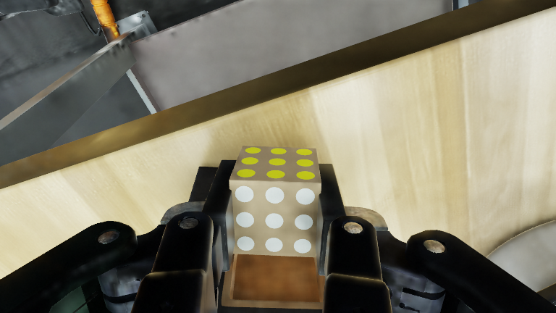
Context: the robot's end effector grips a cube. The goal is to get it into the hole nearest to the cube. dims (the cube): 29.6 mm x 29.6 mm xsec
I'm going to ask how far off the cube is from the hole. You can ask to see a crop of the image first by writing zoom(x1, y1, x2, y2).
zoom(160, 93, 380, 313)
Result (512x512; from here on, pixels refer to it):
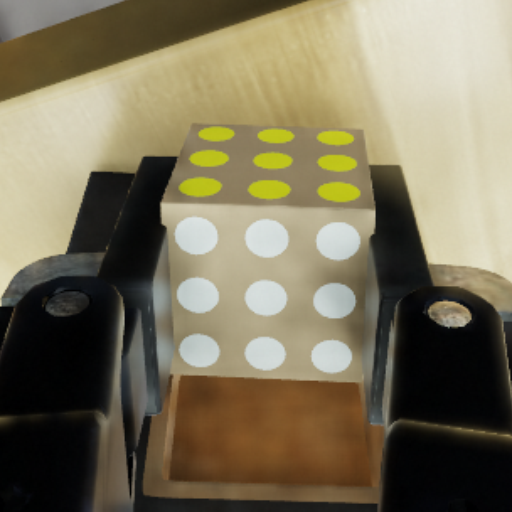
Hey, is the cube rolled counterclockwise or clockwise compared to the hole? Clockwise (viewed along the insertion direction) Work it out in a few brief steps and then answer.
Across its leading end, its midline runs from (182, 317) to (358, 325)
Matched to the hole, that would run from (181, 321) to (358, 321)
So it's rolled about 4° clockwise
Final answer: clockwise
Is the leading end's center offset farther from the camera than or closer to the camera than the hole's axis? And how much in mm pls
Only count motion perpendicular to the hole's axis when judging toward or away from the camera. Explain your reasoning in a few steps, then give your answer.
Leading end at (270, 321), hole at (278, 387)
Gap along the axis ≈ 6.2 mm
Pushed straight in, it lands at (267, 347)
Its miss has a component of 38.9 px farther from the camera
Scale that way ≈ 4.7 px/mm
Offset = 38.9 / 4.7 = 8.3 mm
Final answer: 8.3 mm farther
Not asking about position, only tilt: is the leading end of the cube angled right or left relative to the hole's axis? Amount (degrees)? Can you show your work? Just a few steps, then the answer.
Leading end at (270, 321)
20 mm back along its center line: (271, 216)
If it were straight, that would be at (279, 229)
The difference has a component of 9.2 px left
At about 6.45 px/mm, that's 9.2 / 6.45 = 1.4 mm
Its tail end leans asin(1.4 / 20) = 4° that way, so its leading end points right
Final answer: 4° right
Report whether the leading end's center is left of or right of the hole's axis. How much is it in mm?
2.5 mm left
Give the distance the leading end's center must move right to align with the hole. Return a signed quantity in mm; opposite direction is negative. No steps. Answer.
2.5
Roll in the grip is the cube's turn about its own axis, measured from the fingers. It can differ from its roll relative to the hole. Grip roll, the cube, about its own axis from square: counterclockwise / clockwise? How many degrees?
1° clockwise
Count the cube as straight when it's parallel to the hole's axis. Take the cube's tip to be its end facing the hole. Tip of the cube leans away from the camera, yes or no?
No
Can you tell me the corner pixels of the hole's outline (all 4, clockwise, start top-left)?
(180, 306), (370, 314), (398, 487), (160, 480)
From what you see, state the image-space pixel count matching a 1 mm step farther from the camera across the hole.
5.0
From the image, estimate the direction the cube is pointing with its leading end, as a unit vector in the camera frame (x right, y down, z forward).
[-0.02, 0.92, 0.40]
